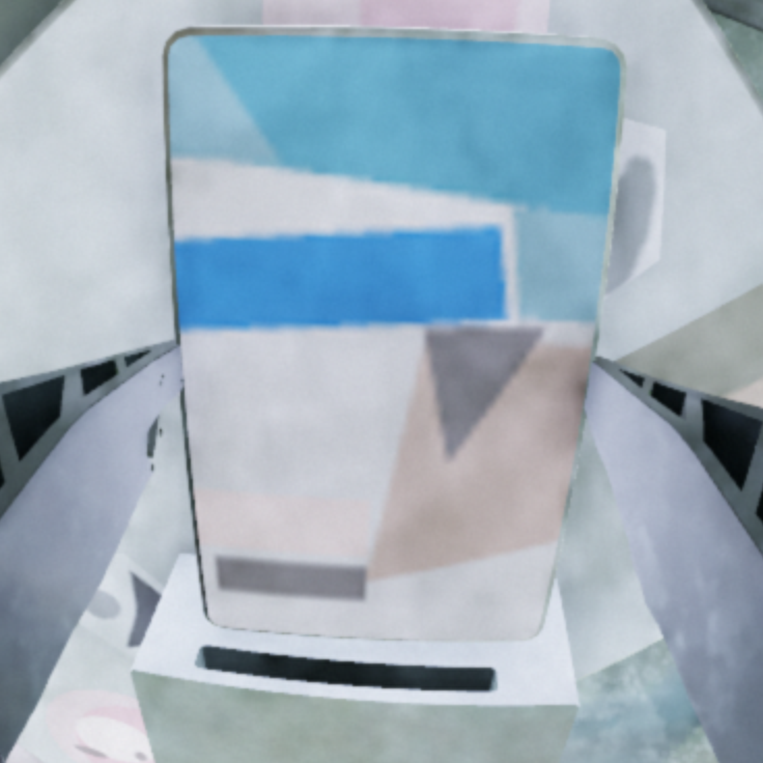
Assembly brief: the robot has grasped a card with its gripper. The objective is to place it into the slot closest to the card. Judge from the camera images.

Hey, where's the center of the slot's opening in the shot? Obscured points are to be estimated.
(345, 673)
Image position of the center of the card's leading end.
(372, 630)
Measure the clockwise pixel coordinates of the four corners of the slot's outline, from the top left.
(200, 644), (496, 667), (498, 692), (193, 667)
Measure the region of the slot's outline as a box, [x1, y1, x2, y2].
[193, 644, 498, 692]
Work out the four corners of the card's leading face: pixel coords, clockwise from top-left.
(215, 606), (532, 620), (536, 643), (208, 629)
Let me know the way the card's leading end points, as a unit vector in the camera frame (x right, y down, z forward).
[-0.02, 0.96, 0.27]
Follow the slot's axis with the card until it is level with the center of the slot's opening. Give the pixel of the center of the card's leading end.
(368, 695)
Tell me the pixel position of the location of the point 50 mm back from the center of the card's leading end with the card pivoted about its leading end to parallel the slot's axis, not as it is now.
(384, 412)
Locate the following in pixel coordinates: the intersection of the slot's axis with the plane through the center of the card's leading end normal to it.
(347, 607)
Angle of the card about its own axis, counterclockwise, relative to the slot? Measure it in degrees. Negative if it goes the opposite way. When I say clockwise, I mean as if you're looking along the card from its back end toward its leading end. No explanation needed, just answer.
2
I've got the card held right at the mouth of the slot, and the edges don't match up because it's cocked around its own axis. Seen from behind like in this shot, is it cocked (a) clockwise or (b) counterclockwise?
b
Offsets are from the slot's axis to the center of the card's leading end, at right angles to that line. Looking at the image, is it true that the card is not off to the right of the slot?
No
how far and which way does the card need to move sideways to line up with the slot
5.1 mm left
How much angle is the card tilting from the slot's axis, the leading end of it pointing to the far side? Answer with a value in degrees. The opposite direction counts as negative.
-1
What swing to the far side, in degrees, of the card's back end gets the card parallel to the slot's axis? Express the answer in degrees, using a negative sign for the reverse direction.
-1
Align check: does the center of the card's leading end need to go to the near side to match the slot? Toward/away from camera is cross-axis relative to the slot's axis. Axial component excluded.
no
